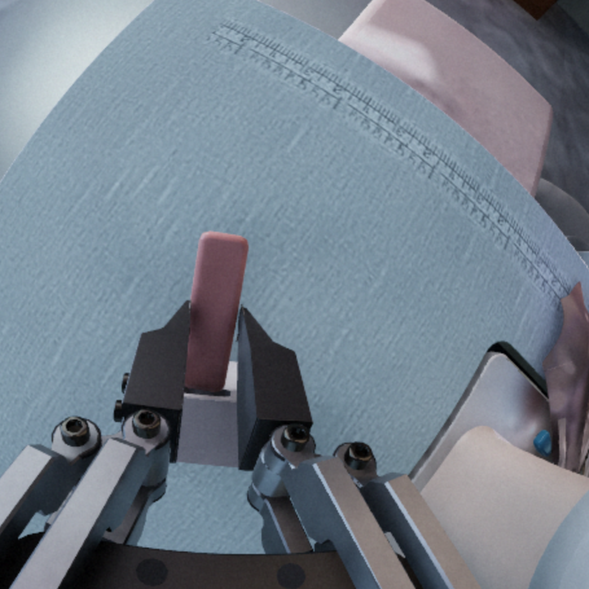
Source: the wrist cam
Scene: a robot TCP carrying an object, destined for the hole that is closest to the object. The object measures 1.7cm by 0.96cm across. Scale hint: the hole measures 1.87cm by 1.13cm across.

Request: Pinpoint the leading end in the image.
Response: [201, 386]

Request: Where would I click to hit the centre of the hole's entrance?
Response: [205, 391]

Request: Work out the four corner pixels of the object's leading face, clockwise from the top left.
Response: [182, 378], [222, 384], [221, 395], [179, 388]

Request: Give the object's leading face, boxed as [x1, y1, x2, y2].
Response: [179, 378, 222, 395]

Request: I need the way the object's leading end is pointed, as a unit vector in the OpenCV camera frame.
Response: [-0.15, 0.97, 0.18]

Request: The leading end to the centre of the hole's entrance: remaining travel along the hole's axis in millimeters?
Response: 2 mm

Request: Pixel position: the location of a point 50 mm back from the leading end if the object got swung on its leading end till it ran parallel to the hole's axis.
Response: [211, 254]

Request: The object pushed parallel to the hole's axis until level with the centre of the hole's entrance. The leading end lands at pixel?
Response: [201, 390]

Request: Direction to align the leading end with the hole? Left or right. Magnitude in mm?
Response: right, 2 mm

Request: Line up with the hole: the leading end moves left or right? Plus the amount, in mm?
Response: right, 2 mm

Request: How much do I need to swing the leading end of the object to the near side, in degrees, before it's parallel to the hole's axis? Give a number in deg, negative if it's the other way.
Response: 12

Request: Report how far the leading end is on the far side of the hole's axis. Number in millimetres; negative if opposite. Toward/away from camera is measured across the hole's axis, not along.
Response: 1

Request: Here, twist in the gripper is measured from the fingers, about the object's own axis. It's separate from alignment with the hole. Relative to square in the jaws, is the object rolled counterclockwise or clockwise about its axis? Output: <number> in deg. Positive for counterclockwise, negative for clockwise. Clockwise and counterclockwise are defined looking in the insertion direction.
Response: -5

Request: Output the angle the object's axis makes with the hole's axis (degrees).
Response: 13 deg
